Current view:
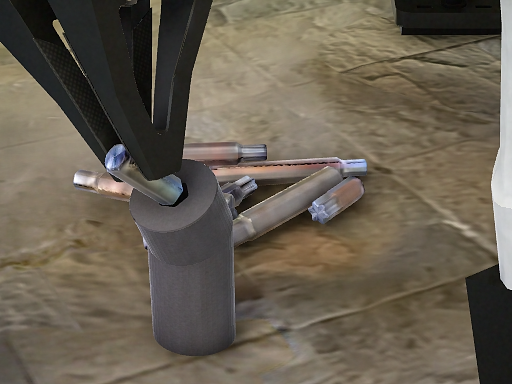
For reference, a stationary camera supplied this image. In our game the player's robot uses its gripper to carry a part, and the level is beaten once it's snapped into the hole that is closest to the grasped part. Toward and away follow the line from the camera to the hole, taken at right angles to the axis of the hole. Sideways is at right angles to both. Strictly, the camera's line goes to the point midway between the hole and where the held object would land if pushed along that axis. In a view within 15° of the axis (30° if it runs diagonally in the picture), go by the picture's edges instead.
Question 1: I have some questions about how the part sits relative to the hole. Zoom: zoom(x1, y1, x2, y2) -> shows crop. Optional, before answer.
zoom(80, 90, 220, 230)
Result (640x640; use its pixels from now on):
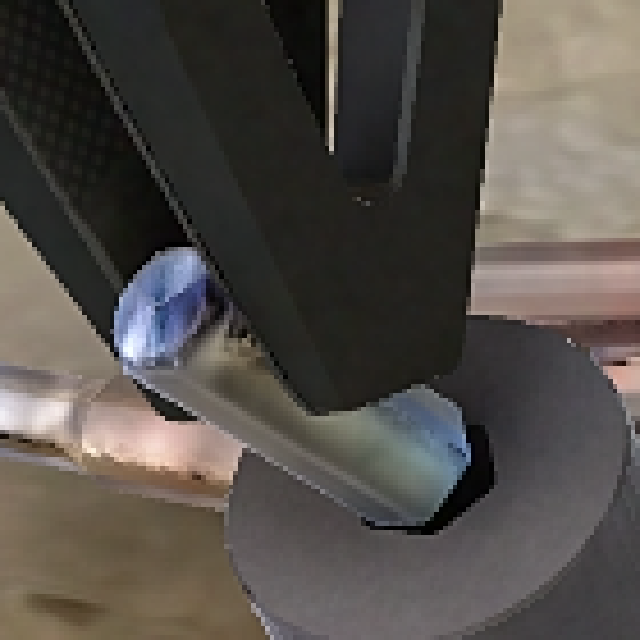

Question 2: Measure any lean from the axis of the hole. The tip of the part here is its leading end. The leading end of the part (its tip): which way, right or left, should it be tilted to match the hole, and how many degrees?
Left, 24°

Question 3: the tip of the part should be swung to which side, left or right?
left
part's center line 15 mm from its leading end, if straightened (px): (362, 346)
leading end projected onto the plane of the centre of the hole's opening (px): (428, 483)
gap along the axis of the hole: 2 mm
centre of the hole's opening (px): (424, 475)

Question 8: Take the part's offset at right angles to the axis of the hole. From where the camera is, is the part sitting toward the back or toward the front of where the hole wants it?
front

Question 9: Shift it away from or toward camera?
Away
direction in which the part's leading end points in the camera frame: [0.59, 0.40, 0.70]
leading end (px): (421, 468)
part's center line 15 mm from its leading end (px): (293, 388)
